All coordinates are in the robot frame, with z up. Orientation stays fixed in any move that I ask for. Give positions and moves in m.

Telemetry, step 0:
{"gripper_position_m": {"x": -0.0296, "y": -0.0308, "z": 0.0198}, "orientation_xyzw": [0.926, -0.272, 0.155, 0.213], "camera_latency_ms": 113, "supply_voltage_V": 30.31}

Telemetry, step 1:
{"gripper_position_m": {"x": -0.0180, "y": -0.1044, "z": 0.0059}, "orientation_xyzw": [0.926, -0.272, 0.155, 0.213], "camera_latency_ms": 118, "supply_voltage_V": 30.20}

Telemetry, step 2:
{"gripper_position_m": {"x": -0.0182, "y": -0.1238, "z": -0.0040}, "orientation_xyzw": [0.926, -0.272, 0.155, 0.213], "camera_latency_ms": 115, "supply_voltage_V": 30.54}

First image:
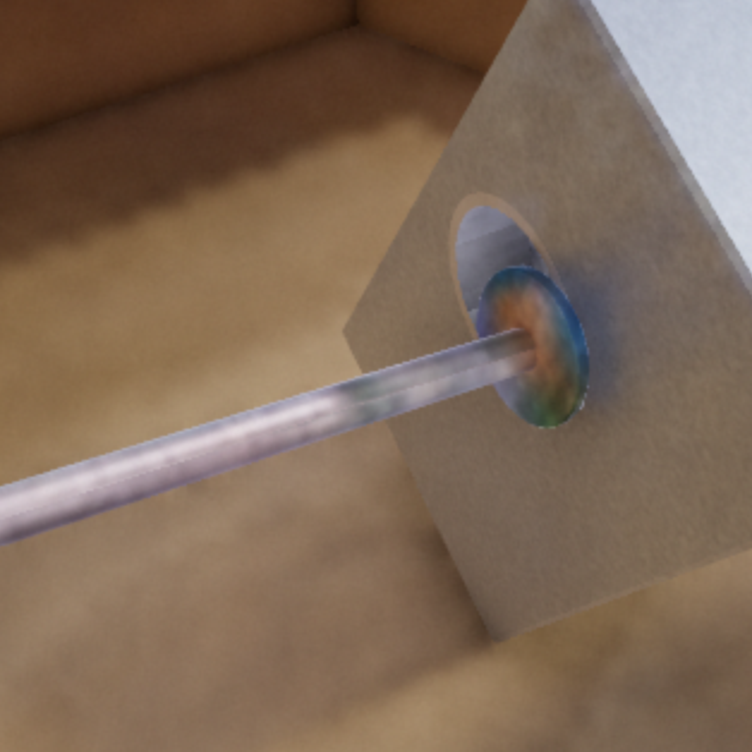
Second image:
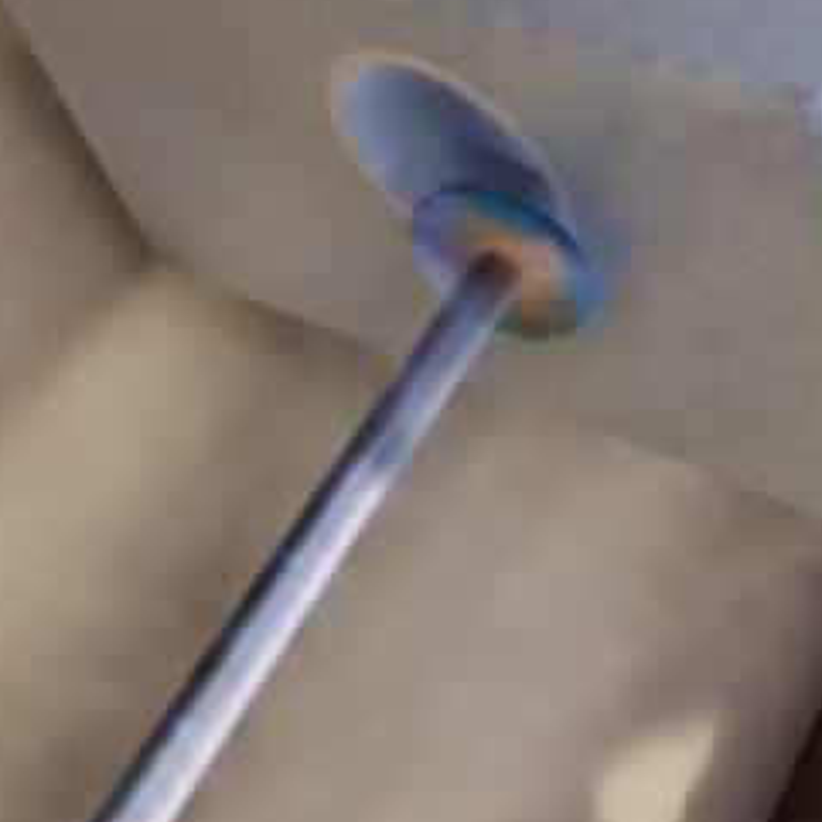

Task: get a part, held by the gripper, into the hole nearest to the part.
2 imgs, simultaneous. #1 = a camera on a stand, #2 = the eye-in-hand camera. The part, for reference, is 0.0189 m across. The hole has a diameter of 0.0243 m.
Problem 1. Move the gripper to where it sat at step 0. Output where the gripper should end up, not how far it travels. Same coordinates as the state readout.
{"x": -0.0296, "y": -0.0308, "z": 0.0198}
